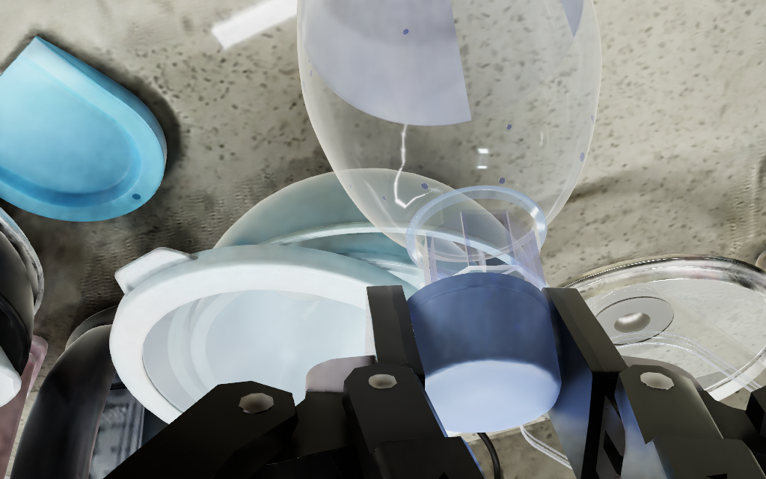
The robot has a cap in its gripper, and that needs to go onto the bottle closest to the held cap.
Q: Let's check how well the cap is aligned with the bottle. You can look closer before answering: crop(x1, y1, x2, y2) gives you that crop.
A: crop(340, 219, 600, 479)
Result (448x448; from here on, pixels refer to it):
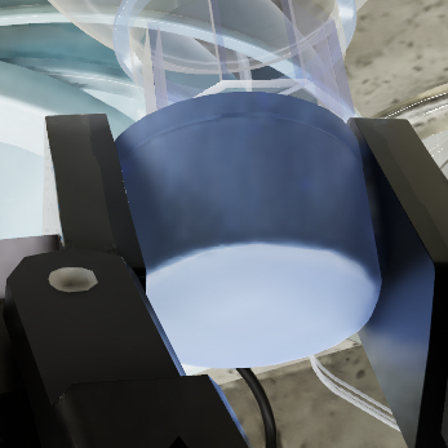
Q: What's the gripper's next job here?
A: Move the cap 3.0 mm right. Then guide it straight on.
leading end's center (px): x=230, y=168
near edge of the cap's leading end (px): x=217, y=91
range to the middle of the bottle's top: 17.3 cm
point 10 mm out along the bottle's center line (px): x=263, y=212
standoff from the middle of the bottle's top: 3.9 mm
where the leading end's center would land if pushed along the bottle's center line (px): x=226, y=141
